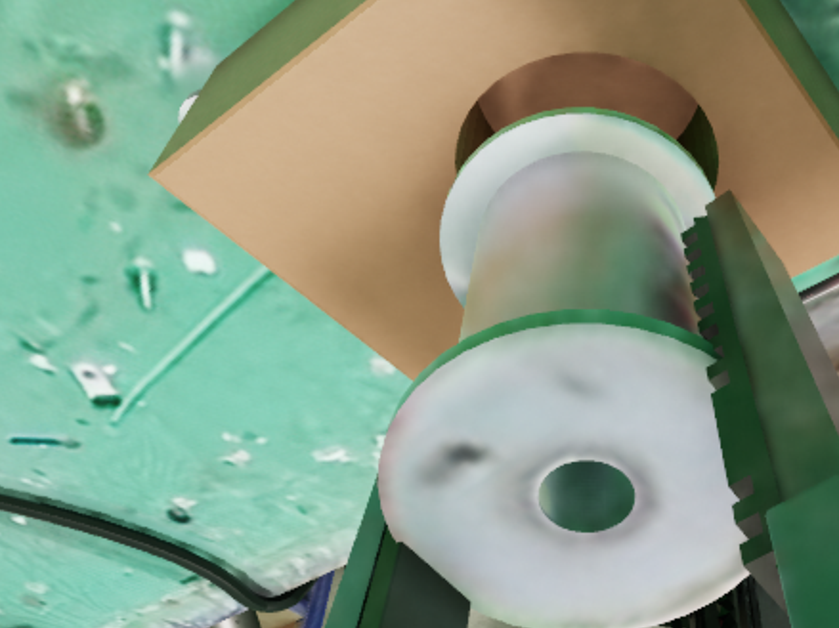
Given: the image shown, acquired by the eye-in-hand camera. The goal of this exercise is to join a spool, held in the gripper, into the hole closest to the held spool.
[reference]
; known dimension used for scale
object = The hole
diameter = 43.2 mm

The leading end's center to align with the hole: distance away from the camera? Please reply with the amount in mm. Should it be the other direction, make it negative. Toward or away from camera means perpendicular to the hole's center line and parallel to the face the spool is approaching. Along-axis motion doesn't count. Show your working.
Leading end at (581, 240), hole at (586, 171)
Gap along the axis ≈ 17.6 mm
Pushed straight in, it lands at (582, 172)
Its miss has a component of 1.4 px further from the camera
Scale that way ≈ 4.99 px/mm
Offset = 1.4 / 4.99 = 0.3 mm
=> -0.3

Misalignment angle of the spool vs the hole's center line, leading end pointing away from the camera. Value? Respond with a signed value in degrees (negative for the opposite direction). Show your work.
If it were straight, the spool would be seen about 39° from end-on
It's seen about 27° from end-on
Its tail end leans 39 - 27 = 12° nearer to the camera, so its leading end points further from the camera
=> 12

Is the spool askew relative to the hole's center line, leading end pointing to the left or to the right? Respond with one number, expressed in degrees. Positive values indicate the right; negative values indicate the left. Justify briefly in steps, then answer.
Leading end at (581, 240)
50 mm back along its center line: (581, 462)
If it were straight, that would be at (574, 527)
The difference has a component of 5.1 px to the right
At about 9.36 px/mm, that's 5.1 / 9.36 = 0.5 mm
Its tail end leans asin(0.5 / 50) = 1° that way, so its leading end points to the left
=> -1
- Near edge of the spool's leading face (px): (583, 106)
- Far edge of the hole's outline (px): (584, 270)
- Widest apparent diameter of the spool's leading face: 278 px
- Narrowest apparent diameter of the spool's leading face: 246 px
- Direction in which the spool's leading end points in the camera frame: [-0.01, -0.49, 0.87]
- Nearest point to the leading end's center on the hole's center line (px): (585, 238)
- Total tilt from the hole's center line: 12 deg
